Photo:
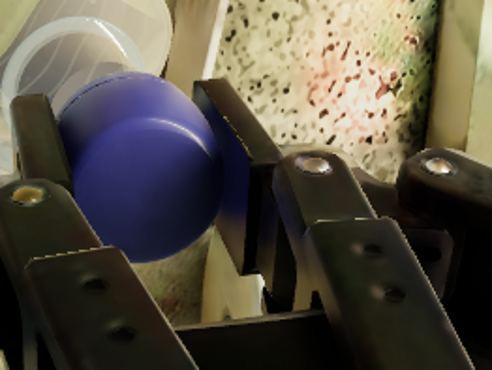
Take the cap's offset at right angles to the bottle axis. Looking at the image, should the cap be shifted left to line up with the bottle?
Yes
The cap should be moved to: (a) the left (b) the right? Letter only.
a
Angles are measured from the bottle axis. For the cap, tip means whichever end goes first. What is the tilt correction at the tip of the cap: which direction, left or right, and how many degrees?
Left, 10°
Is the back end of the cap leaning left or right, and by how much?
Left, 10°
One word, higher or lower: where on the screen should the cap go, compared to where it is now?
higher
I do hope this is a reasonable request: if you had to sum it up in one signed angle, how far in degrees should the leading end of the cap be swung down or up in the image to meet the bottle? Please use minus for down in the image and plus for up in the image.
-5°
